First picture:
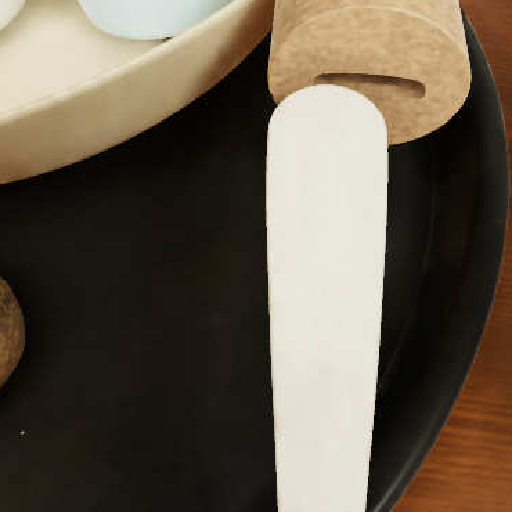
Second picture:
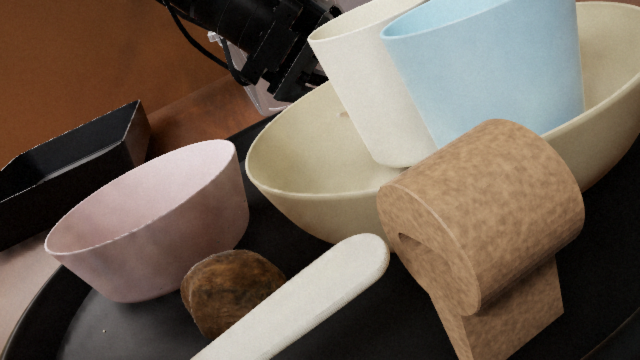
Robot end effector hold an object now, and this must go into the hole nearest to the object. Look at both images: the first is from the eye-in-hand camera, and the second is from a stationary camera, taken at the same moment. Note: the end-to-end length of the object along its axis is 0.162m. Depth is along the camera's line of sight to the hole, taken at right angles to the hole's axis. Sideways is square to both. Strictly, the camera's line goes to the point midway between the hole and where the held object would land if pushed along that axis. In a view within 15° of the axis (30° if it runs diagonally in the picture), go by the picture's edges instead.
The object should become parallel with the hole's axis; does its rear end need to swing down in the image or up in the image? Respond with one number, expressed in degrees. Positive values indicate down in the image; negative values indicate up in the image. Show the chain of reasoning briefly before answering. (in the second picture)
Leading end at [381, 238]
30 mm back along its center line: [297, 307]
If it were straight, that would be at [291, 298]
The difference has a component of 10.3 px down in the image
At about 3.81 px/mm, that's 10.3 / 3.81 = 2.7 mm
Its rear end leans asin(2.7 / 30) = 5° that way, so its leading end points up in the image
So: -5

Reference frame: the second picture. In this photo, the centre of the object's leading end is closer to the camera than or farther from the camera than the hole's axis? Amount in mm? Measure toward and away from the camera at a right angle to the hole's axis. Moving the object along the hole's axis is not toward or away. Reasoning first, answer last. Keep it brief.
The second picture: leading end at [381, 238], hole at [422, 250]
The first picture: leading end at [328, 87], hole at [369, 84]
Let g be the gap along the axis, d the offset away from the second picture's camera, and s the offset downward in the second picture
s ≈ -9.0 mm
In the second picture it looks 7.5 mm out along the axis: 0.94 g + 0.35 d + 0.01 s = 7.5
In the first picture it looks -8.0 mm across the axis (right is positive): -0.88 d + 0.48 s = -8.0
Solving: g = 6.5 mm, d = 4.2 mm
So: farther, 4.2 mm

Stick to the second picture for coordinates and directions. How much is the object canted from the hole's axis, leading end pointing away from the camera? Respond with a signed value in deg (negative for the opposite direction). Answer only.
-3

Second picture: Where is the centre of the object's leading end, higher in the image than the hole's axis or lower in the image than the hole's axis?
higher
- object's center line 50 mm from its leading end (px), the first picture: [324, 328]
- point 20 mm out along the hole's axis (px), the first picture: [371, 157]
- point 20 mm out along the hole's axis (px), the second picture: [364, 291]
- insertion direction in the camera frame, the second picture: [0.83, -0.50, 0.27]
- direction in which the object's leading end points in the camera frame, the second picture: [0.78, -0.58, 0.24]
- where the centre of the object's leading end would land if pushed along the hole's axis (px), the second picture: [399, 226]
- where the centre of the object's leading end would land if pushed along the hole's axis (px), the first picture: [329, 65]
